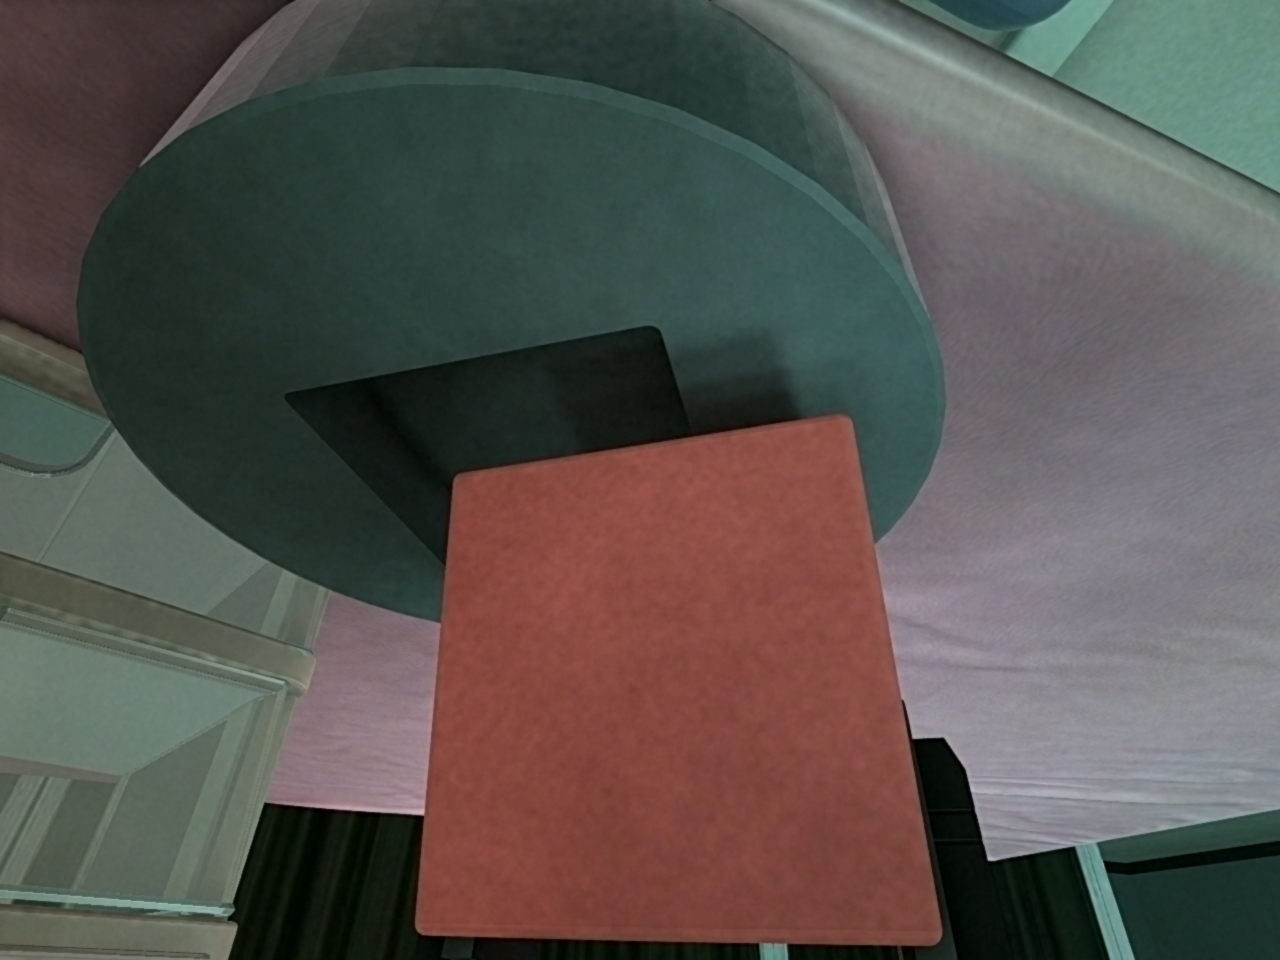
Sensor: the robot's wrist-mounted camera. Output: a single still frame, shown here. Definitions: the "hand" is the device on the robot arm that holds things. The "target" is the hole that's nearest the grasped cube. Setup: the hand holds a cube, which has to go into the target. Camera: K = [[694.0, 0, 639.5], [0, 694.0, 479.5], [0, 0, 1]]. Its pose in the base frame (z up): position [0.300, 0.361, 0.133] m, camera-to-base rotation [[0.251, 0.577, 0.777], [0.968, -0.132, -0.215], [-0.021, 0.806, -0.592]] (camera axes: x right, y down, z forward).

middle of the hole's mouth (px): [534, 482]
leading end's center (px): [682, 515]
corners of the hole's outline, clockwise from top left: [277, 394], [658, 323], [727, 549], [458, 579]
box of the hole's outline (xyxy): [277, 323, 727, 579]
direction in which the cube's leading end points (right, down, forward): [-0.03, -0.91, 0.41]
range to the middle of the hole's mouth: 15.6 cm
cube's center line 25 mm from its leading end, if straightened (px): [684, 625]

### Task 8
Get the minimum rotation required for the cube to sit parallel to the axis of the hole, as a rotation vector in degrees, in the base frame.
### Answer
[0, -12, 0]

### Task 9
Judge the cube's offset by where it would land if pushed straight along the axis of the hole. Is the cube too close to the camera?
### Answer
Yes.

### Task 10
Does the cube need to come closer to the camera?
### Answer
No.

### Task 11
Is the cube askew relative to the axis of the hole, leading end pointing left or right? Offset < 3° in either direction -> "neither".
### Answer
left

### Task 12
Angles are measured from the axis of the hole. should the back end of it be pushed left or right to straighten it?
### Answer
left

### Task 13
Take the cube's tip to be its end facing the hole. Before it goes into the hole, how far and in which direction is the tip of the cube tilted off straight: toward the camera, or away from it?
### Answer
11.6° toward the camera

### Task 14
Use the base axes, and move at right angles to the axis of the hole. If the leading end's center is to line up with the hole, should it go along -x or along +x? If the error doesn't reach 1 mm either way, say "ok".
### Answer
-x

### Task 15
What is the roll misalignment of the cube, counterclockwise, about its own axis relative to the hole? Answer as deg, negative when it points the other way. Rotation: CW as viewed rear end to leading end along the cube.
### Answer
1.5

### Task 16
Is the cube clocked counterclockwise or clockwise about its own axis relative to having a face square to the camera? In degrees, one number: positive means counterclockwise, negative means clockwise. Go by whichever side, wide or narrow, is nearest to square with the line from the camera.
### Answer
11.6

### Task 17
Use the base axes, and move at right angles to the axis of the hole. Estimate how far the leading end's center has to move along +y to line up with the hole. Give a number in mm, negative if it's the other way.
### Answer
-32.3
